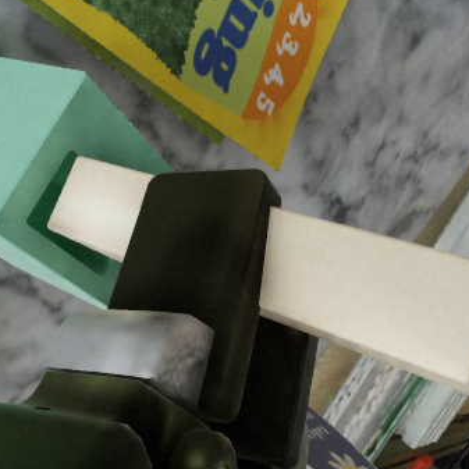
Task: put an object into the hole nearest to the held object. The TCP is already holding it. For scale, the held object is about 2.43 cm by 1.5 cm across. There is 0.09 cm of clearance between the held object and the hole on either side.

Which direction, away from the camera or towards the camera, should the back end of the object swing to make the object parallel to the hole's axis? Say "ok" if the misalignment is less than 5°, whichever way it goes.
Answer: ok
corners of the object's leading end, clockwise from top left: (76, 153), (148, 199), (121, 262), (44, 226)
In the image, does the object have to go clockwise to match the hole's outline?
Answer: Yes.
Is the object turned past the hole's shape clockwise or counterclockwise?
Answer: counterclockwise
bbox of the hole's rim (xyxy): [24, 148, 140, 278]
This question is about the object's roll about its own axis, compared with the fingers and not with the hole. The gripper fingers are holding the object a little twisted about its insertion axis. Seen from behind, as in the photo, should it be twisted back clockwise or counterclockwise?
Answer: Clockwise
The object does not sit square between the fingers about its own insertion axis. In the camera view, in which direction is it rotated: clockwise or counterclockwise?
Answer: Counterclockwise
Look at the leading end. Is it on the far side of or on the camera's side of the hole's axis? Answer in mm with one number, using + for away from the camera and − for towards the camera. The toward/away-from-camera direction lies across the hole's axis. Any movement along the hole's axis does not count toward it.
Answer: 0.1
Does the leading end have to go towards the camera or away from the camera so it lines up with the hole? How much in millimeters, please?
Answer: towards, 0.1 mm
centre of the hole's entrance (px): (87, 217)
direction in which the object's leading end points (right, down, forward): [-0.78, -0.24, 0.58]
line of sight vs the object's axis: 46.5°
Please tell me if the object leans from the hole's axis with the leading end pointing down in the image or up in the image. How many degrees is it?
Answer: down, 1.1°
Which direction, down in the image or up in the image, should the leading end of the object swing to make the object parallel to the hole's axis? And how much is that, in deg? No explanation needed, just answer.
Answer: up, 1.1°
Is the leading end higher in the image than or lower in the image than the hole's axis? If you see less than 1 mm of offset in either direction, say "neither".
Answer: higher
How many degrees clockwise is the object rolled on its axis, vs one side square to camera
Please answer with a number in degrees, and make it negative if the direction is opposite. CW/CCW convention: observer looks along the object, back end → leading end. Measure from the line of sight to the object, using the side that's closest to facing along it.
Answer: 7.4
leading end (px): (100, 212)
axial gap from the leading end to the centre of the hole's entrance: 2.8 mm
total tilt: 1.7°
